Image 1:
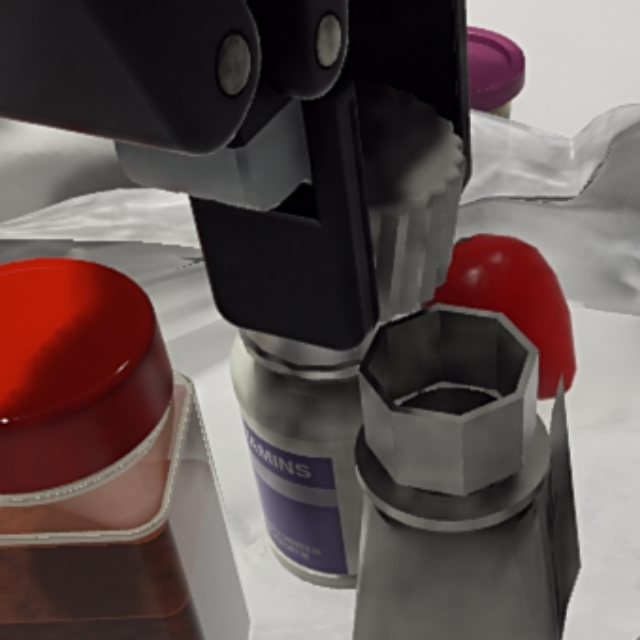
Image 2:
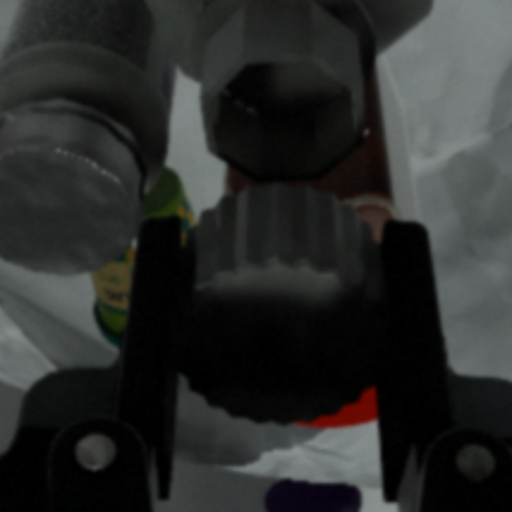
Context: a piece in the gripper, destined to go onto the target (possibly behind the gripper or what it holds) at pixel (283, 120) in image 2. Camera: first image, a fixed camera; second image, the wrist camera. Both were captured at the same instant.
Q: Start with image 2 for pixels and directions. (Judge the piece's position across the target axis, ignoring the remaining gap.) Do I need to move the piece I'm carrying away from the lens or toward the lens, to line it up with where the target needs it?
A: I need to move it toward the lens.
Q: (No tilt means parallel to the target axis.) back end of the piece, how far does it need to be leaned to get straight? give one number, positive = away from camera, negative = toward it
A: +9.8°
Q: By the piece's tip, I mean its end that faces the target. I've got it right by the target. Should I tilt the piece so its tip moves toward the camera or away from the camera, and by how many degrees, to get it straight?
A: Tip toward the camera, 9.8°
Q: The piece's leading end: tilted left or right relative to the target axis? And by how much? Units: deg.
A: 0.3 degrees left
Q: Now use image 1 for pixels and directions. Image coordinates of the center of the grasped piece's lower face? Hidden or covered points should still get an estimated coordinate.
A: (337, 248)
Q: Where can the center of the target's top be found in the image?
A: (450, 359)
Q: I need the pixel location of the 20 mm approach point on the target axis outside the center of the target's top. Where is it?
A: (446, 252)
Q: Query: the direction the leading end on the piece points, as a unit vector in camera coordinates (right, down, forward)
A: [-0.16, 0.67, 0.73]
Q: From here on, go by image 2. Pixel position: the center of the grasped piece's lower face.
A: (280, 270)
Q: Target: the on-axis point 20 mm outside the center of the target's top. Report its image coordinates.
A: (283, 206)
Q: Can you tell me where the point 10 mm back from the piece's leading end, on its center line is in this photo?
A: (280, 310)
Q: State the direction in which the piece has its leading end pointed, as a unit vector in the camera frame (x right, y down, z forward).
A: [0.02, -0.62, 0.79]
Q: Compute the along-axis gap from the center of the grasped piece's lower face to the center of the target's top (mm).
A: 16.6
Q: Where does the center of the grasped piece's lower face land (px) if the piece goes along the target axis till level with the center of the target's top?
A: (280, 199)
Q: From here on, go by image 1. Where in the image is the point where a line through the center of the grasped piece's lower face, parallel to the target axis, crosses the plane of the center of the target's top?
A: (347, 336)
